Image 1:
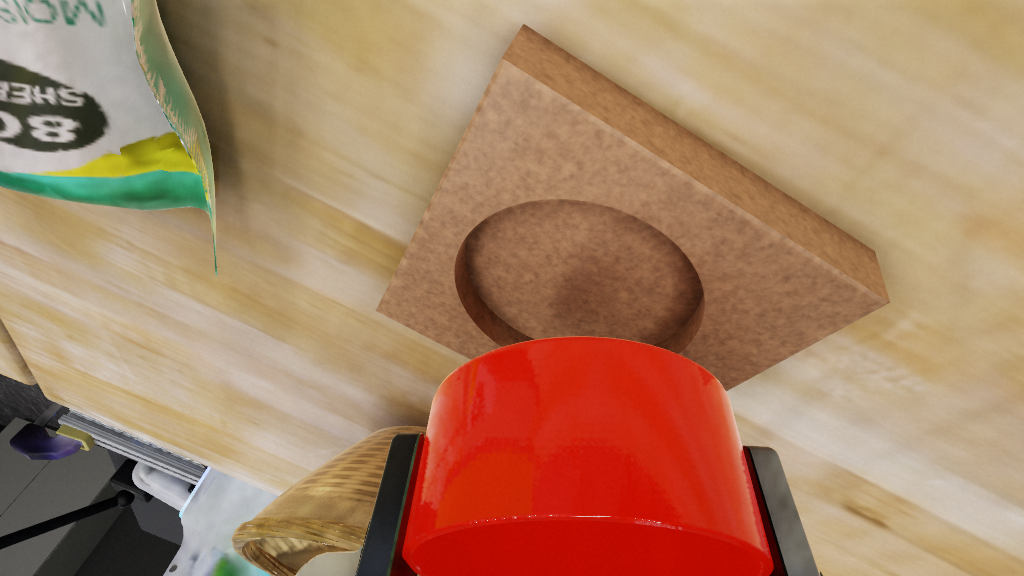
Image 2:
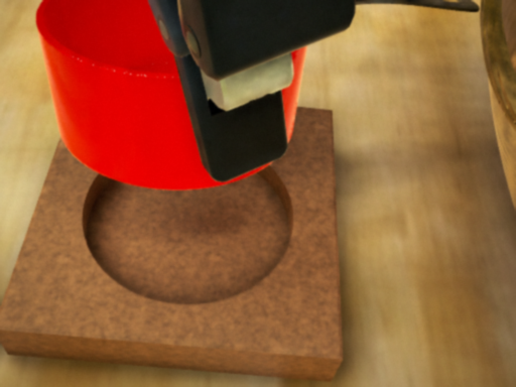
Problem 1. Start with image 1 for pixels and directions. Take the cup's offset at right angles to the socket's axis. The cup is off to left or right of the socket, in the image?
Right
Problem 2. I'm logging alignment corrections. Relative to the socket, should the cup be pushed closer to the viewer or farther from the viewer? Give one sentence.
It should be pushed farther from the viewer.
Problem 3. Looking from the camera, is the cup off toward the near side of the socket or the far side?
Near side
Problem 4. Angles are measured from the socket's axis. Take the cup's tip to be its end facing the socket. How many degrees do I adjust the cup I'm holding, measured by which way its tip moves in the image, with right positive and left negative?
11.8°
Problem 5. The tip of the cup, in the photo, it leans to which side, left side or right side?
left
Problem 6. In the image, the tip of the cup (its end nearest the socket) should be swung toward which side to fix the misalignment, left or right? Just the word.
right
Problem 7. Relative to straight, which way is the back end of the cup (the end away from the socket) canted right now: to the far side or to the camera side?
Far side
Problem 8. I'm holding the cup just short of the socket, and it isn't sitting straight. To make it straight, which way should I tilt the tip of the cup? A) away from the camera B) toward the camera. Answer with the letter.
A
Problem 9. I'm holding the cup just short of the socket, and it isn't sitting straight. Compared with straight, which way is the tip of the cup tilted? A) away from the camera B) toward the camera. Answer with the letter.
B
